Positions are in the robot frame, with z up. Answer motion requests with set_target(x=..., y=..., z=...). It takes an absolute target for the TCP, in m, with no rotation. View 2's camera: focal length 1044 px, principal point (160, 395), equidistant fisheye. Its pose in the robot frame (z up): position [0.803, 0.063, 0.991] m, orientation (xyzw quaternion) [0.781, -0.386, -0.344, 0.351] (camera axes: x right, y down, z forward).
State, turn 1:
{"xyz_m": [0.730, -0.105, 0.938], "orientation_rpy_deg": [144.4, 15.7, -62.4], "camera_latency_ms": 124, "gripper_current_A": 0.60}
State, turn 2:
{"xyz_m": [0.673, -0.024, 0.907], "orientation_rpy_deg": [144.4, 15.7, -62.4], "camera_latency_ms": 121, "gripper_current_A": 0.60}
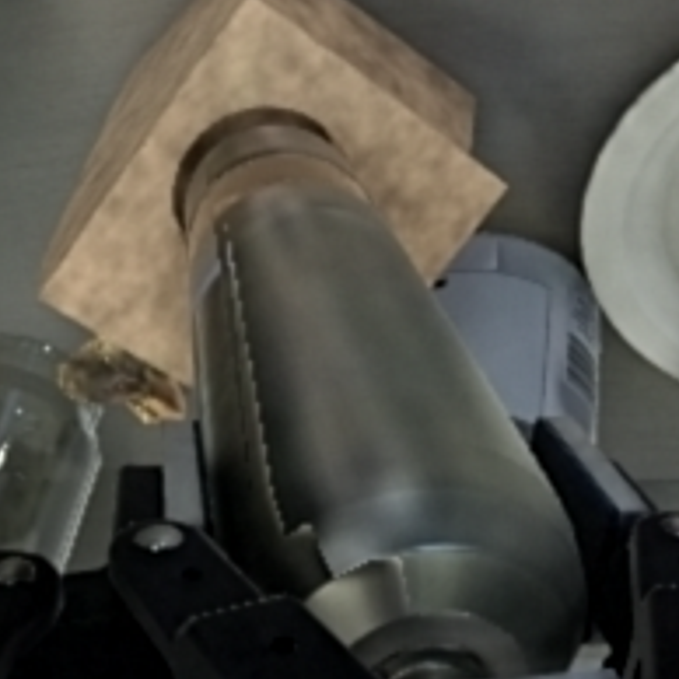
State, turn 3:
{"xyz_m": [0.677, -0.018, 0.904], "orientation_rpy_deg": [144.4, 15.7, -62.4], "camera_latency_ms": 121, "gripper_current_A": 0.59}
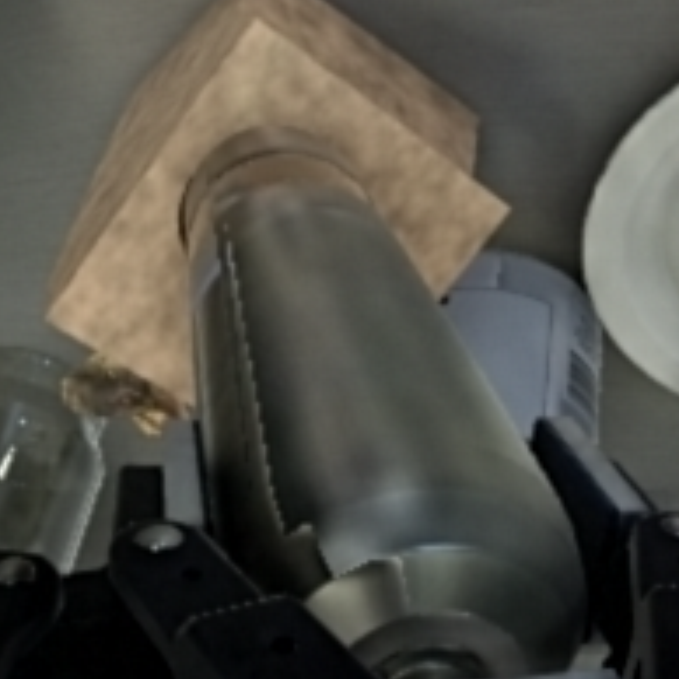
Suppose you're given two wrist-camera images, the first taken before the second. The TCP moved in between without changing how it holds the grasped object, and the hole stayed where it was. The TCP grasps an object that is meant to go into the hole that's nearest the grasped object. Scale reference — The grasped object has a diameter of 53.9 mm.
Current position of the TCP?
[0.677, -0.018, 0.904]
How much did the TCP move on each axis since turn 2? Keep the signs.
[0.004, 0.006, -0.003]
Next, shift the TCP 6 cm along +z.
set_target(x=0.677, y=-0.018, z=0.964)
